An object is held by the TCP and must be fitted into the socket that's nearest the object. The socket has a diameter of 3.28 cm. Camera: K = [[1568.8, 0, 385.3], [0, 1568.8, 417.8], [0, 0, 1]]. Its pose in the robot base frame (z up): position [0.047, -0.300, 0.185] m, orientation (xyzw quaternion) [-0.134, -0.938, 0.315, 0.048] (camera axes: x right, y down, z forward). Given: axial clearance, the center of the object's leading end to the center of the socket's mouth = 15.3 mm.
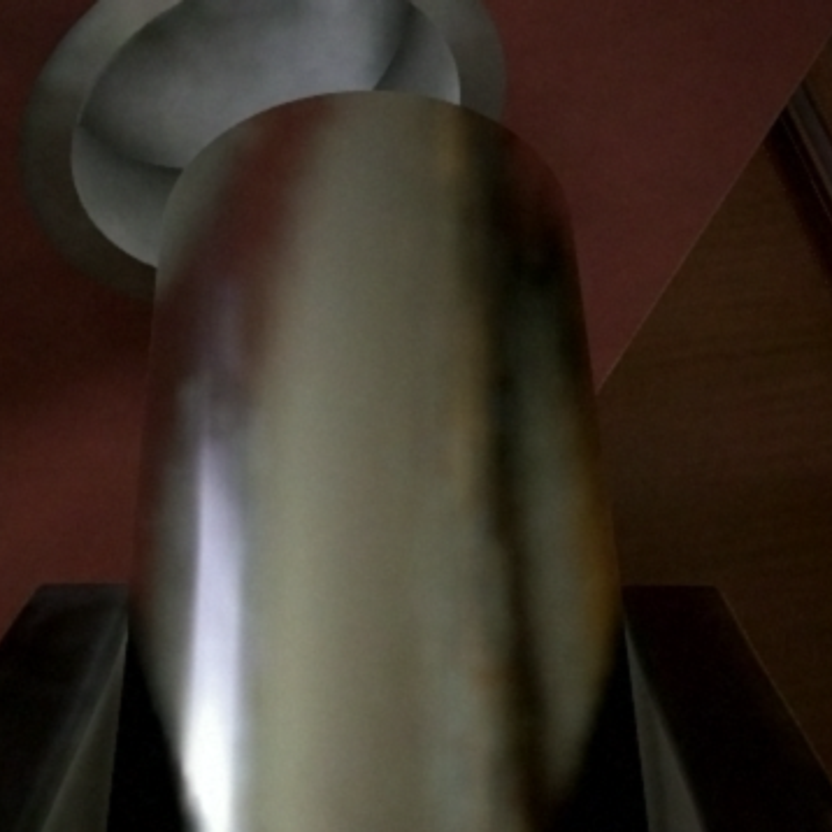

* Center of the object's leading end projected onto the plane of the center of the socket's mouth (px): (316, 120)
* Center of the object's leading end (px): (367, 250)
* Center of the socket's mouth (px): (270, 139)
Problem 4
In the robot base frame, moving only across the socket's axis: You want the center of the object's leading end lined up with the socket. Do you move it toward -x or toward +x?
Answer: +x
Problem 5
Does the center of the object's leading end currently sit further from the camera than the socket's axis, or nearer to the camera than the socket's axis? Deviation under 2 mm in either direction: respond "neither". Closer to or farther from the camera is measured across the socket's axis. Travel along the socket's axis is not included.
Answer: neither
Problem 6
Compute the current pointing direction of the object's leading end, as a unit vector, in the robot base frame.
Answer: [-0.26, -0.97, -0.02]
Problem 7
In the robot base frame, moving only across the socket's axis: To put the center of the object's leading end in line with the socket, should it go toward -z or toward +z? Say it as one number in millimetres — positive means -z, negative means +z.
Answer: 1
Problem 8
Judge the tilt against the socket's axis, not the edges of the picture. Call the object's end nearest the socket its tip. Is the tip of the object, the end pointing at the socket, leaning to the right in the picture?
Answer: Yes
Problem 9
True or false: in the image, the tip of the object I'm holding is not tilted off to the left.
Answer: True
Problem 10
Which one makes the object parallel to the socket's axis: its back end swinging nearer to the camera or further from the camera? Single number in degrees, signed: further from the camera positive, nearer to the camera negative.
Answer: 4
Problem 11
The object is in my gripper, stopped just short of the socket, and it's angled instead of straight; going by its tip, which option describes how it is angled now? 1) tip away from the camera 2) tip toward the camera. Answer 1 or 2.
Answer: 1
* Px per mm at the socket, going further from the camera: 8.9
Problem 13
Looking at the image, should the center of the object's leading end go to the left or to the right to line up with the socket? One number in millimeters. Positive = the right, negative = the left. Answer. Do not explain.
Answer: -4
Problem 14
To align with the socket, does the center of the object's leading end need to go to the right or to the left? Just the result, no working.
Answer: Left
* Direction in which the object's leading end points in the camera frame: [-0.02, -0.79, 0.62]
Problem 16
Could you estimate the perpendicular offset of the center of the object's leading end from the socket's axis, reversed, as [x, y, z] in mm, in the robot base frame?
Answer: [3.9, 0.0, -1.1]
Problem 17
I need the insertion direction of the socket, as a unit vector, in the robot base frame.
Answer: [0.00, -1.00, 0.00]
